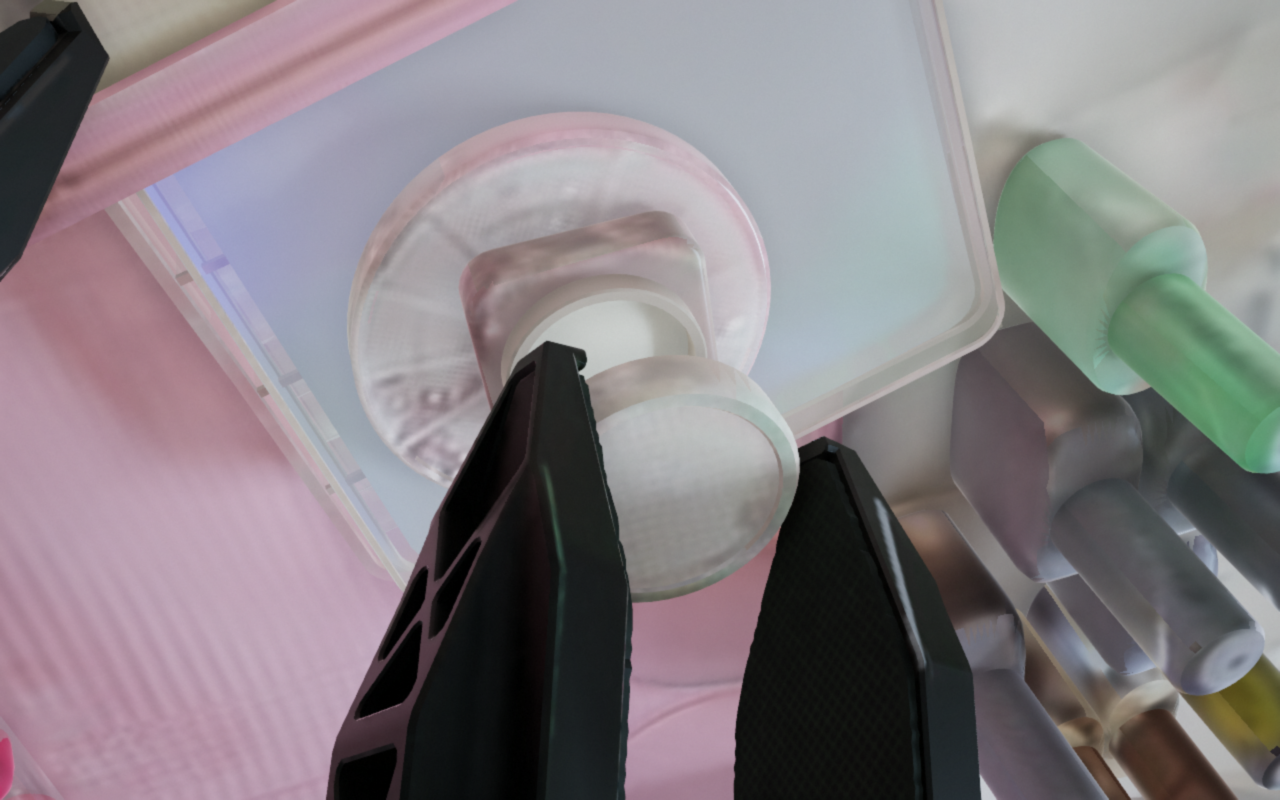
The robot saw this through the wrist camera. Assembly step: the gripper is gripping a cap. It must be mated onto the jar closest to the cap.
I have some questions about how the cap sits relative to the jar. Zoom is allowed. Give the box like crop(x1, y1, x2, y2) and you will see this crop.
crop(430, 160, 910, 640)
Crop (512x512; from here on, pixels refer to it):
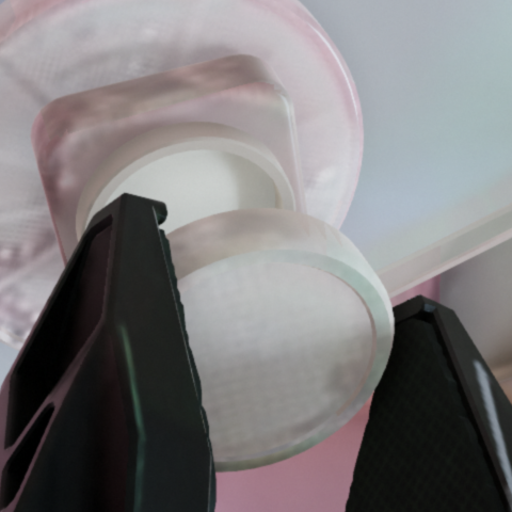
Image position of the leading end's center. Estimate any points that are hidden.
(235, 328)
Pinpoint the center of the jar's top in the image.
(192, 229)
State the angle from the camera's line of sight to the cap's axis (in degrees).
41
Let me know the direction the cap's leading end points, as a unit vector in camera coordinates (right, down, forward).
[-0.28, -0.55, 0.79]
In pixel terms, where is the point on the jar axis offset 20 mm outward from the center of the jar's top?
(241, 334)
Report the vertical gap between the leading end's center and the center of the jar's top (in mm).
21
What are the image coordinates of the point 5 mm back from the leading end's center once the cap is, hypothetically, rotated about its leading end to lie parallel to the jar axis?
(249, 358)
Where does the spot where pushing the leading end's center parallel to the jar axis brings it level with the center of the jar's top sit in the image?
(183, 218)
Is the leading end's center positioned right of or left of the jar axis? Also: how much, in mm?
0 mm
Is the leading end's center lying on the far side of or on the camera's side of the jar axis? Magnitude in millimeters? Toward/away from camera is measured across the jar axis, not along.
2 mm to the camera's side
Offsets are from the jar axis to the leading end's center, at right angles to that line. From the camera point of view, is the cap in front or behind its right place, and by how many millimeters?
In front, 2 mm
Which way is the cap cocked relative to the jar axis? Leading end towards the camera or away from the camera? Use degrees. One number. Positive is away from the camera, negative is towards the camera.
1
